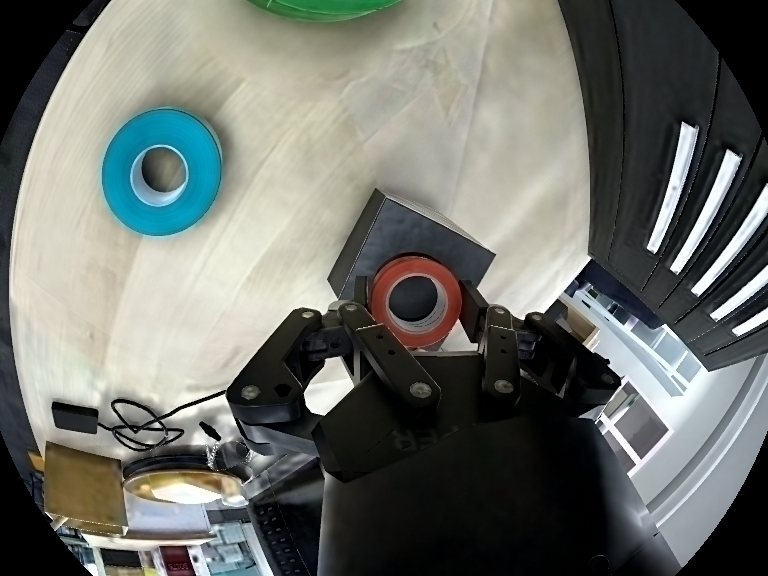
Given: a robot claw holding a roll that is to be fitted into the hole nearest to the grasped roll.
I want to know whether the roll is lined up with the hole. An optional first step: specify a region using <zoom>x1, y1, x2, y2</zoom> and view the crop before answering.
<zoom>340, 220, 500, 380</zoom>
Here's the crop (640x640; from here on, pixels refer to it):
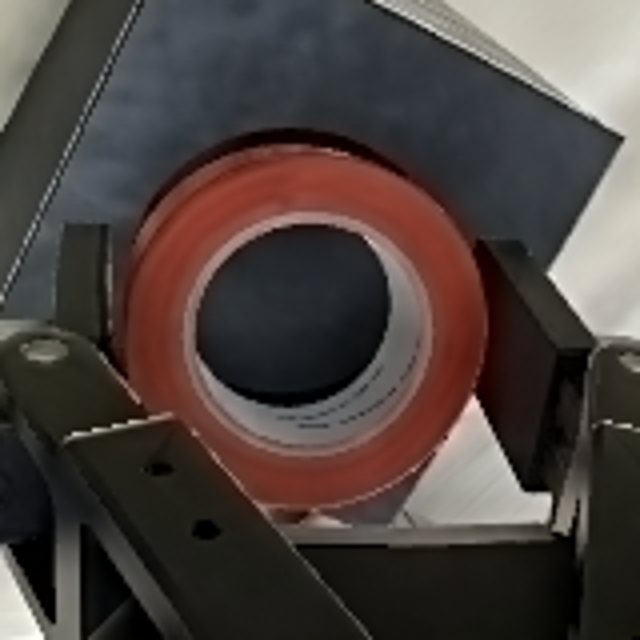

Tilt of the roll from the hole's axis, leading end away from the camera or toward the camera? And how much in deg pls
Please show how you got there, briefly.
Leading end at [289, 307]
10 mm back along its center line: [298, 321]
If it were straight, that would be at [294, 332]
The difference has a component of 10.0 px toward the camera
At about 6.14 px/mm, that's 10.0 / 6.14 = 1.6 mm
Its rear end leans asin(1.6 / 10) = 9° that way, so its leading end points away from the camera
Final answer: away, 9 degrees

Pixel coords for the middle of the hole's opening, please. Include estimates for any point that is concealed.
[288, 281]

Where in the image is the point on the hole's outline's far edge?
[319, 418]

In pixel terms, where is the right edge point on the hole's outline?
[442, 245]

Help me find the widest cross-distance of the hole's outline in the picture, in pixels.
316 px

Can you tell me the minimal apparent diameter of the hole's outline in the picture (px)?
292 px

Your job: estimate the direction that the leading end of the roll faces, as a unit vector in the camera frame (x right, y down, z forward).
[-0.05, -0.17, 0.98]

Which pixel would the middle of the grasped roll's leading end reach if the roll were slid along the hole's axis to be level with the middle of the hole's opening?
[282, 276]

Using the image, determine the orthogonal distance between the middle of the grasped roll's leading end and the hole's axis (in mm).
1.4 mm
